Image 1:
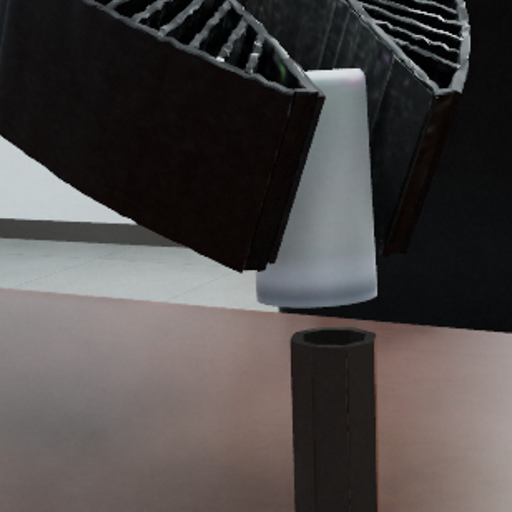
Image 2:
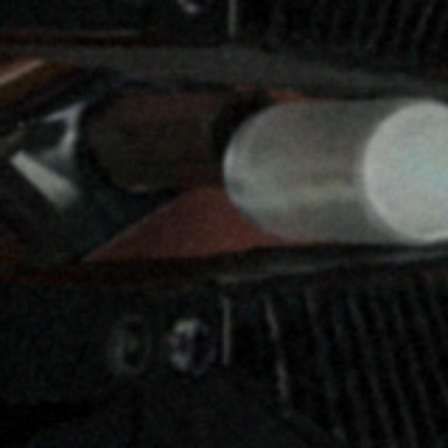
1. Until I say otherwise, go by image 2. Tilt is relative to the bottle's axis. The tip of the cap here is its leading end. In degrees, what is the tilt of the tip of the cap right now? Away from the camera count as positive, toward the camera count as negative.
+2.8°
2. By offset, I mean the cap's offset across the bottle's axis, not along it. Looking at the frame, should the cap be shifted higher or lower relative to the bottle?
Higher
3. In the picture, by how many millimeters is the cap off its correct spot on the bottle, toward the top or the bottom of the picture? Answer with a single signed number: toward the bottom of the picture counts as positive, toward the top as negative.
+4 mm
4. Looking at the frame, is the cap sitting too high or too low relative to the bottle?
Too low
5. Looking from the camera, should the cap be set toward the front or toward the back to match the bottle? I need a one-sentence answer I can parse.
It should be set toward the front.
